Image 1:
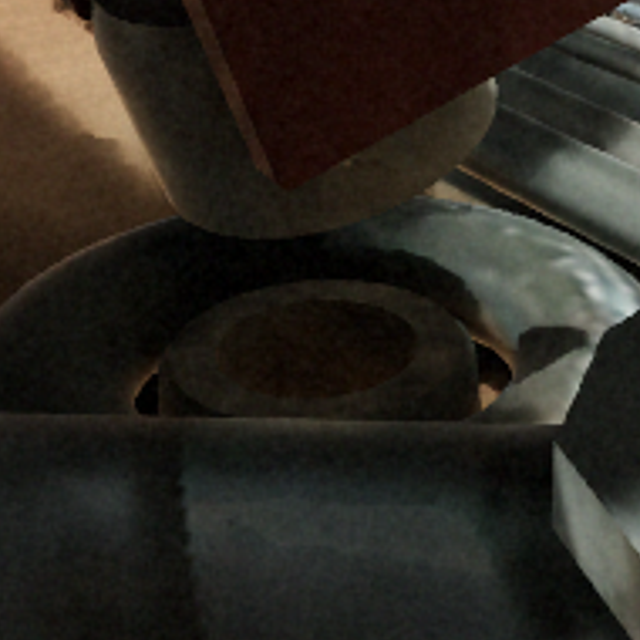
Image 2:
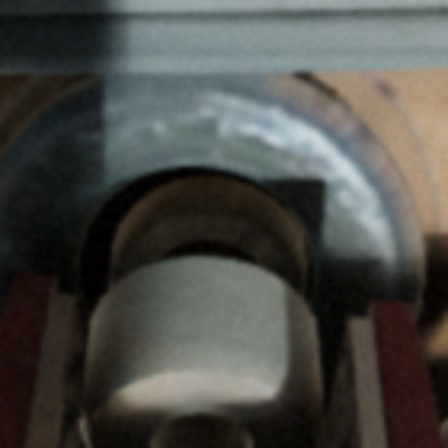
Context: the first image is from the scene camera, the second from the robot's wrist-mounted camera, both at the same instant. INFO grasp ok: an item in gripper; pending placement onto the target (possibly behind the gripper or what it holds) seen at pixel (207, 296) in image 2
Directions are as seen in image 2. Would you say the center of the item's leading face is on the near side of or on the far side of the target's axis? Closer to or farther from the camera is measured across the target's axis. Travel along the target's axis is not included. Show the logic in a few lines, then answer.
Image 2: leading end at (203, 341), target at (207, 296)
Image 1: leading end at (330, 132), target at (318, 346)
Let g be the gap along the axis, d the offset away from image 2's camera, and s the offset to the right in image 2
s ≈ -0.2 mm
In image 2 it looks 4.5 mm out along the axis: 0.43 g + 0.9 d = 4.5
In image 1 it looks 13.9 mm out along the axis: 0.87 g - 0.21 d - 0.44 s = 13.9
Solving: g = 15.3 mm, d = -2.3 mm
Answer: Near side

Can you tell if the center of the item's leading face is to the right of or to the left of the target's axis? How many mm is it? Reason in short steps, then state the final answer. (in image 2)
Leading end at (203, 341), target at (207, 296)
Gap along the axis ≈ 15.3 mm
Pushed straight on, it lands at (206, 278)
Its miss has a component of 1.8 px left
Scale that way ≈ 9.07 px/mm
Offset = 1.8 / 9.07 = 0.2 mm
Answer: 0.2 mm left

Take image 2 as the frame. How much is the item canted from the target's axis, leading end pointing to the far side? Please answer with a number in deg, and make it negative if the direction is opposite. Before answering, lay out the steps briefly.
Leading end at (203, 341)
10 mm back along its center line: (202, 414)
If it were straight, that would be at (201, 390)
The difference has a component of 26.2 px to the far side
At about 9.12 px/mm, that's 26.2 / 9.12 = 2.9 mm
Its tail end leans asin(2.9 / 10) = 17° that way, so its leading end points to the near side
Answer: -17
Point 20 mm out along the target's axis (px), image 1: (294, 70)
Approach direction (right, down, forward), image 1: [-0.02, 0.85, 0.53]
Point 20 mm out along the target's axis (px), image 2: (203, 384)
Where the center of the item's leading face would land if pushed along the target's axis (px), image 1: (346, 336)

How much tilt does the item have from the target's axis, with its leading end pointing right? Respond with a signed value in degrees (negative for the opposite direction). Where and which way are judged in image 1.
15

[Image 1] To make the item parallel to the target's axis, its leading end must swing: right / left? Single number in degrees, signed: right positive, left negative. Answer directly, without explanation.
-15
